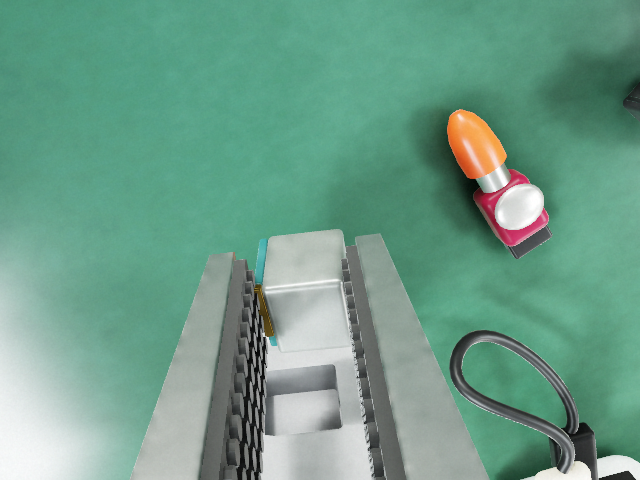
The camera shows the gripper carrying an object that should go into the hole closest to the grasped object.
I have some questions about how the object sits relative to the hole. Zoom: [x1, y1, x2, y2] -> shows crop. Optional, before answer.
[180, 160, 500, 480]
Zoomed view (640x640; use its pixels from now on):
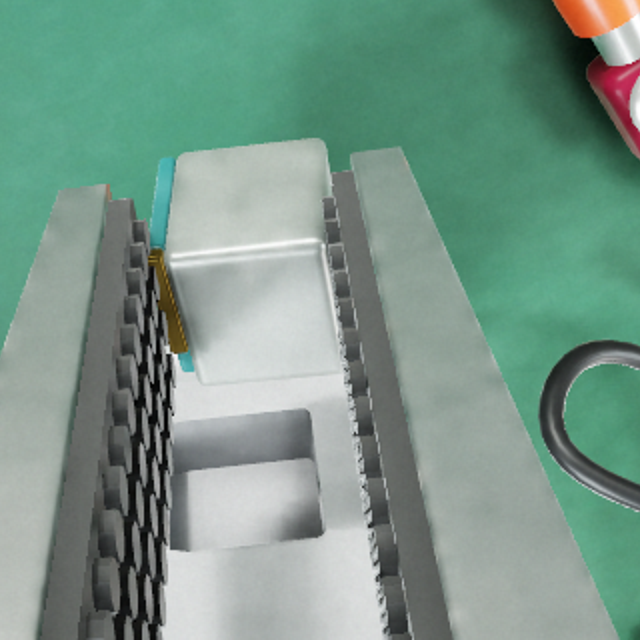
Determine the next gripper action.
Swing the object's rear end 5° right and 3° to the near side, pivoting on its leading end. Twist it 5° counterclockwise, as seen from its rear end. Move the object 5.1 mm left and 3.9 mm to the far side. Then slide it straight in.
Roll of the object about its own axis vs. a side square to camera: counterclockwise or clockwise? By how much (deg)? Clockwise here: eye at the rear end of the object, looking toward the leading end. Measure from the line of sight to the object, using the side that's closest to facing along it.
10° clockwise
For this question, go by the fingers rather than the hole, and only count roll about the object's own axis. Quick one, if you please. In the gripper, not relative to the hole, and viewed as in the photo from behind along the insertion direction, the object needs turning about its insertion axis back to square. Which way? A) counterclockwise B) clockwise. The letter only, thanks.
A
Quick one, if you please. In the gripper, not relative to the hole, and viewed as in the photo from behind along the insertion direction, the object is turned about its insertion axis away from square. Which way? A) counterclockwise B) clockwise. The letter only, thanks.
B
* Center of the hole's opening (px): [238, 477]
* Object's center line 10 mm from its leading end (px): [250, 252]
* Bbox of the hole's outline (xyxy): [158, 407, 326, 555]
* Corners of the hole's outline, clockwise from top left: [158, 423], [309, 407], [326, 536], [159, 555]
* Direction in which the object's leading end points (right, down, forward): [0.15, 0.78, 0.60]
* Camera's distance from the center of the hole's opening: 14.9 cm
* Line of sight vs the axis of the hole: 35°
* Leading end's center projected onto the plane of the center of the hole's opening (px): [285, 499]
